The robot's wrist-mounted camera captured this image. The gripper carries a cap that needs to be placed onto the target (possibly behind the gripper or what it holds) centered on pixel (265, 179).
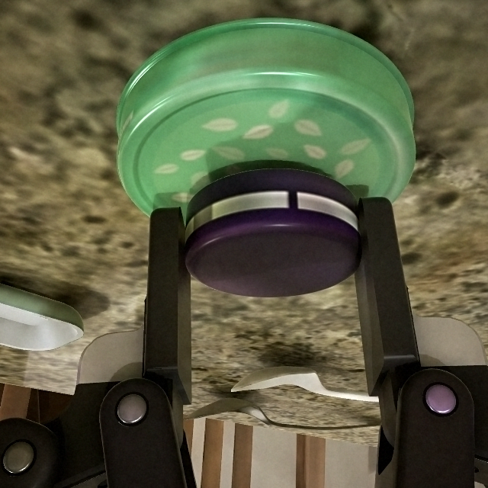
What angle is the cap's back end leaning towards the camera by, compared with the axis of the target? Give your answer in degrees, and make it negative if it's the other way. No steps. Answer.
-3
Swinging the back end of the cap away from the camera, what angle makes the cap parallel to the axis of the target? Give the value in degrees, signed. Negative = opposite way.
-3
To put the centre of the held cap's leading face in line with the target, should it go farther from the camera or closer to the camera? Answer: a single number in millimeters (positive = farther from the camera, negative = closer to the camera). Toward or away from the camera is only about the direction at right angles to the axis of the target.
-3.7
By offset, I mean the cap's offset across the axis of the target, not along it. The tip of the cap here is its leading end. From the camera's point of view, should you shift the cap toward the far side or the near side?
The near side
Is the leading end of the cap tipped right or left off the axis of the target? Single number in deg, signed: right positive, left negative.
0
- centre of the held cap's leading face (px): (271, 214)
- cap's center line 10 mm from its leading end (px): (273, 253)
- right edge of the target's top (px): (414, 174)
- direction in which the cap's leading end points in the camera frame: [-0.01, -0.90, 0.43]
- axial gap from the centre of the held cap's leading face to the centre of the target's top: 7.3 mm
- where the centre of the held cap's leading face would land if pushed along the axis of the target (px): (270, 188)
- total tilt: 3°
